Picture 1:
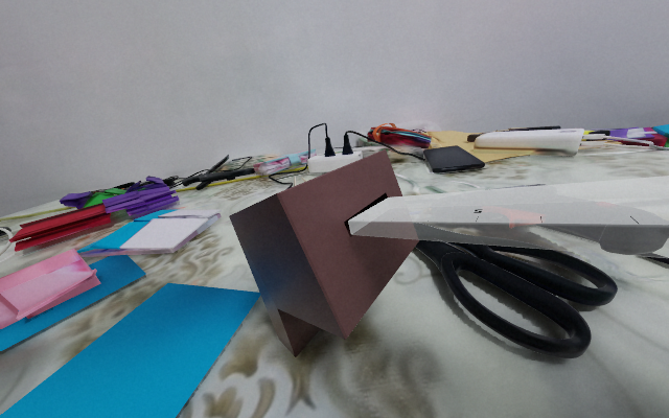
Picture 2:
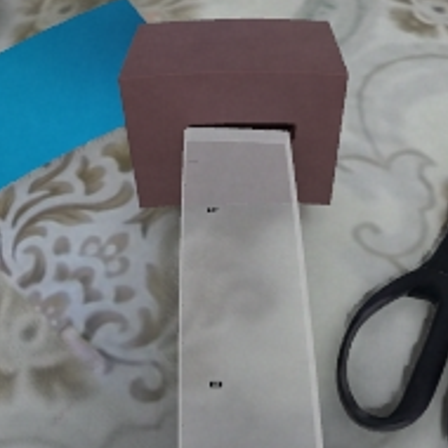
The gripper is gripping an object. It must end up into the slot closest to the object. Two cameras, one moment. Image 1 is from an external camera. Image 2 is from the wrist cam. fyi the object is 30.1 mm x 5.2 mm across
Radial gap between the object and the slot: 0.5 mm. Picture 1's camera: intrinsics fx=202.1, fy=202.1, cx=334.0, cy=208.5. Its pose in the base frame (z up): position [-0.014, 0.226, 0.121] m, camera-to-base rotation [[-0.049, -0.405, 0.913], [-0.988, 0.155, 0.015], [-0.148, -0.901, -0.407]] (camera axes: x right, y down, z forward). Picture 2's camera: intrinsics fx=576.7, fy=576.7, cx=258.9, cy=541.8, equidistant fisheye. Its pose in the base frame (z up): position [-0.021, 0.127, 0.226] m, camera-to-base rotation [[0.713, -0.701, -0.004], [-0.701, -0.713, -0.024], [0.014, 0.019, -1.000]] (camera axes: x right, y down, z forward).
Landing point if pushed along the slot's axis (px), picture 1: (367, 214)
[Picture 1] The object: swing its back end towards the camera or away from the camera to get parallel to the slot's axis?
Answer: Towards
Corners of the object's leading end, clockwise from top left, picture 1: (346, 221), (388, 197), (390, 208), (349, 235)
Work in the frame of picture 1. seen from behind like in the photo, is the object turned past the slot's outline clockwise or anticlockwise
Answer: clockwise
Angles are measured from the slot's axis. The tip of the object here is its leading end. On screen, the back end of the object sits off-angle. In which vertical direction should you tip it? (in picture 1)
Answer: Up
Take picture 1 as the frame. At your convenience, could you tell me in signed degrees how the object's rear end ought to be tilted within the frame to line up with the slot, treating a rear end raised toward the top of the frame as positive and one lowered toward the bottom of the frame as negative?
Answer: +8°
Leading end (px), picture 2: (236, 134)
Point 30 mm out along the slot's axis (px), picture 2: (243, 186)
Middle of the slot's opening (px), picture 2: (242, 131)
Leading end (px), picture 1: (371, 213)
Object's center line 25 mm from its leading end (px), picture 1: (440, 212)
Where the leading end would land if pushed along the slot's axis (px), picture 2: (236, 131)
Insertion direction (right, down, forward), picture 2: [-0.03, -0.95, 0.33]
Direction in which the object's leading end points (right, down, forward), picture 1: [-0.72, 0.03, 0.69]
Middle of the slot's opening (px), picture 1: (370, 212)
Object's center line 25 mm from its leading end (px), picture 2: (238, 189)
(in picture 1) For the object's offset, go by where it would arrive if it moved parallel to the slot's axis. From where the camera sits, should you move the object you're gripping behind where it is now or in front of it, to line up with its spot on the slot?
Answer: Behind
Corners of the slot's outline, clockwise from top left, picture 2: (189, 124), (296, 123), (295, 140), (190, 141)
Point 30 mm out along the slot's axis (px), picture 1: (450, 197)
